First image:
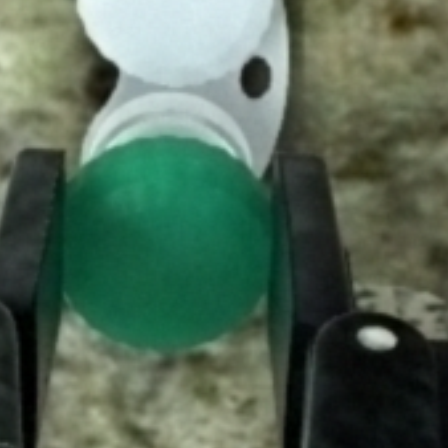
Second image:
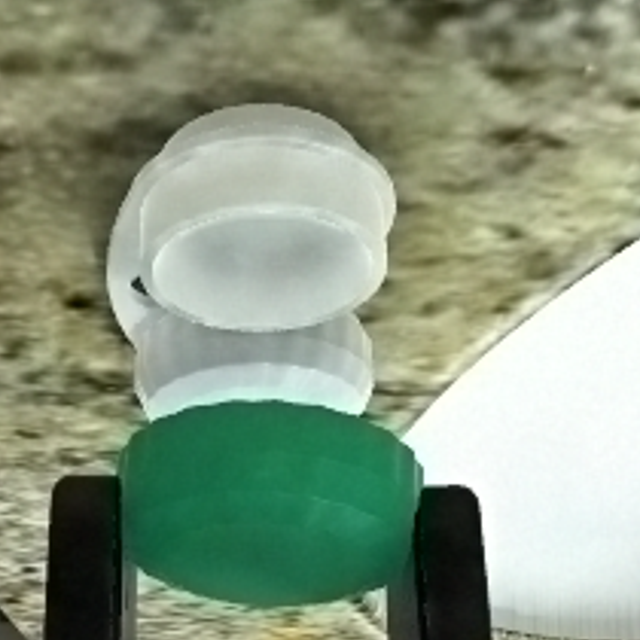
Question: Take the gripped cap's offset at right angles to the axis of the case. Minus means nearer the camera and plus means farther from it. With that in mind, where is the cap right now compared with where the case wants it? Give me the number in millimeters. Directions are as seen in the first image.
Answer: -4.1 mm
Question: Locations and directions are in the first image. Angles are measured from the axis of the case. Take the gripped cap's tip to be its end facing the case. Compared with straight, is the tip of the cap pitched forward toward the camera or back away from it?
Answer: The tip is pitched forward toward the camera.
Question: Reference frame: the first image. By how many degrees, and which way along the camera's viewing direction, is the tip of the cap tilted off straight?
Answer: 6° toward the camera
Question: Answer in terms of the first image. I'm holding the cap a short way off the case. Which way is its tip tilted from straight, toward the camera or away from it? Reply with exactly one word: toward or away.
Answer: toward
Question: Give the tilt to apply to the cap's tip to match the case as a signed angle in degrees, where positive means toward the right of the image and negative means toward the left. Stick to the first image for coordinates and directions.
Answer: +5°
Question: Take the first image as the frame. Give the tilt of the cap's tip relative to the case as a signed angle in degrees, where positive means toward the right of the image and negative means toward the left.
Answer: -5°
